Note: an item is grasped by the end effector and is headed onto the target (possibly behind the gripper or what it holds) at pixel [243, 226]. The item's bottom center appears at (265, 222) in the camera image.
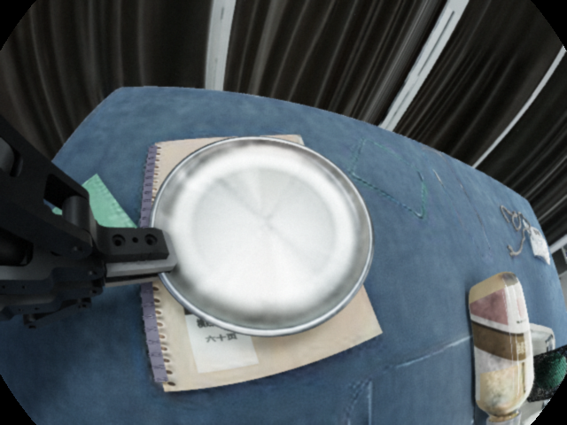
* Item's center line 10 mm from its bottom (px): (267, 213)
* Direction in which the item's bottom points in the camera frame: [-0.17, 0.55, 0.82]
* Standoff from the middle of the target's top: 19 mm
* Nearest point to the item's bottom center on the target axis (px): (245, 211)
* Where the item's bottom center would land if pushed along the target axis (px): (261, 236)
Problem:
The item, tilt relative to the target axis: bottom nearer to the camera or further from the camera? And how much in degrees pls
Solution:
0°
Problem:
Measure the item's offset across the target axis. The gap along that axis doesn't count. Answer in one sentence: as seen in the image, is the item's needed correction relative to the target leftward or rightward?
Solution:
Its needed correction is leftward.
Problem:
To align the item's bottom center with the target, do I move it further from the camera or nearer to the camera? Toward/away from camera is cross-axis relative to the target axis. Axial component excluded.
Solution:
Further
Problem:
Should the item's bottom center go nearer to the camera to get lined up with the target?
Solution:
No
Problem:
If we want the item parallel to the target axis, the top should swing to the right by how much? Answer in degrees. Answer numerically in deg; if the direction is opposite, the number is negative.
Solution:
3
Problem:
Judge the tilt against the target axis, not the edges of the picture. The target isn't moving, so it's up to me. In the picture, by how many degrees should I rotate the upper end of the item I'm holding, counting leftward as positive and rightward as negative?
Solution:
-3°
